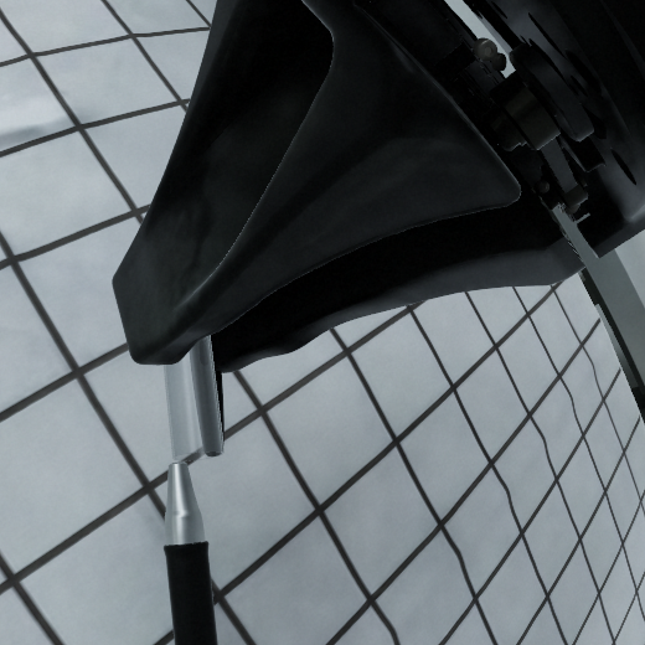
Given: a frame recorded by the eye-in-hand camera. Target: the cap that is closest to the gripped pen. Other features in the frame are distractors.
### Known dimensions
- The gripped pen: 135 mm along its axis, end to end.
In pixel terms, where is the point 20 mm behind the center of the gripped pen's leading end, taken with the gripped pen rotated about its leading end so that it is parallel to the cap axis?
(189, 568)
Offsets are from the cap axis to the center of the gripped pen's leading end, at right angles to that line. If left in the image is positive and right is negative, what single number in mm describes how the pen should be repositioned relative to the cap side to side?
-4.0 mm
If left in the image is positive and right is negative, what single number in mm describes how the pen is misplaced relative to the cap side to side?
+4.0 mm
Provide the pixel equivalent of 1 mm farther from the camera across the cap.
0.8
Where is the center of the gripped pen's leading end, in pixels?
(177, 462)
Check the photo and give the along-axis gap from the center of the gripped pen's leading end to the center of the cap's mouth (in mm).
0.5
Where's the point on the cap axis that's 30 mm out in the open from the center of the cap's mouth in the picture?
(216, 617)
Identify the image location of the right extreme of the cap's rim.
(222, 453)
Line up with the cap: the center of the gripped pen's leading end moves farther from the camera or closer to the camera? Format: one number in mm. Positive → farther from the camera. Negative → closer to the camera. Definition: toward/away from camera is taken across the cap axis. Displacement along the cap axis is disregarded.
-2.3
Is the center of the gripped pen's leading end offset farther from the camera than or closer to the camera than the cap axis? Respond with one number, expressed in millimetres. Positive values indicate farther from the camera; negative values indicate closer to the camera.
2.3
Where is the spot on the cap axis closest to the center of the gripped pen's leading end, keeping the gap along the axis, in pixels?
(198, 458)
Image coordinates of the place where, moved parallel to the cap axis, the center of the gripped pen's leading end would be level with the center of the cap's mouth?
(177, 460)
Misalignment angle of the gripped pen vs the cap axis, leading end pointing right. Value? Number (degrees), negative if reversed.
0
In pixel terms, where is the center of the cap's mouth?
(198, 456)
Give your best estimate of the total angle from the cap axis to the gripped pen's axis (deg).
4
